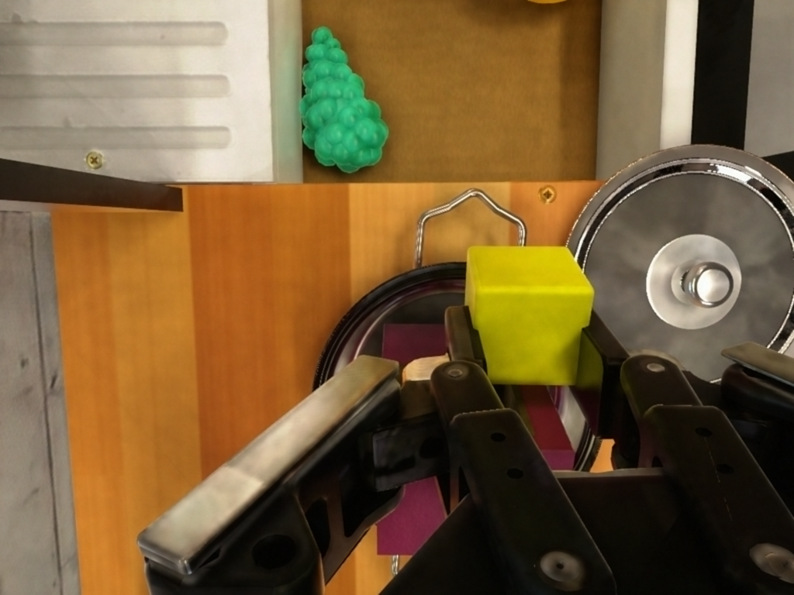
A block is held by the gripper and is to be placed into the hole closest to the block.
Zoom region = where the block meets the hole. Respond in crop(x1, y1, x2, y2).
crop(260, 140, 650, 530)
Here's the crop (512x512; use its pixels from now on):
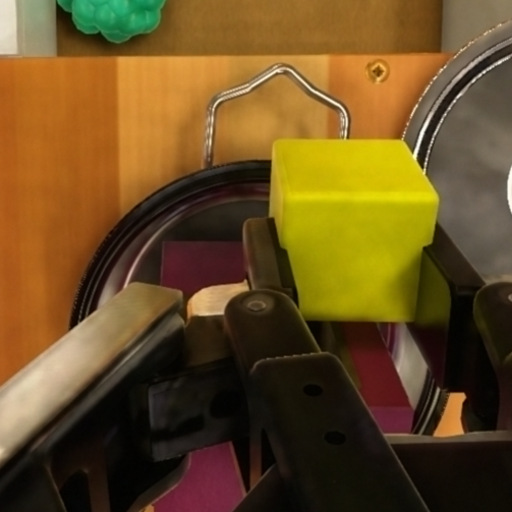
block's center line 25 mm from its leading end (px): [348, 182]
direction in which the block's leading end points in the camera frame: [0.01, 0.90, 0.45]
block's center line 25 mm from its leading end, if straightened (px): [348, 180]
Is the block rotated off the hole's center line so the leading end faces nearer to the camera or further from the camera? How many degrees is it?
further, 3°
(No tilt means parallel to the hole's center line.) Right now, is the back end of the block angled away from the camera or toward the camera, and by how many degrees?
Toward the camera, 3 degrees
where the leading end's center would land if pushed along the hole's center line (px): [334, 320]
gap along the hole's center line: 9.1 mm
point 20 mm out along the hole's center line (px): [266, 255]
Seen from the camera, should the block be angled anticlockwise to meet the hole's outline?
Yes
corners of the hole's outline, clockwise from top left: [188, 299], [322, 300], [349, 383], [188, 382]
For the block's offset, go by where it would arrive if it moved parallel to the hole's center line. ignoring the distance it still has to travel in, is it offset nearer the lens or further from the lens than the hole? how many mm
further from the lens, 9.9 mm
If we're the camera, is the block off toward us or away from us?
away from us
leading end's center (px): [337, 285]
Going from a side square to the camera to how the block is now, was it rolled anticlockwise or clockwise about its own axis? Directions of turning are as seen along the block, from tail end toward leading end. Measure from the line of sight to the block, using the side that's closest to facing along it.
anticlockwise
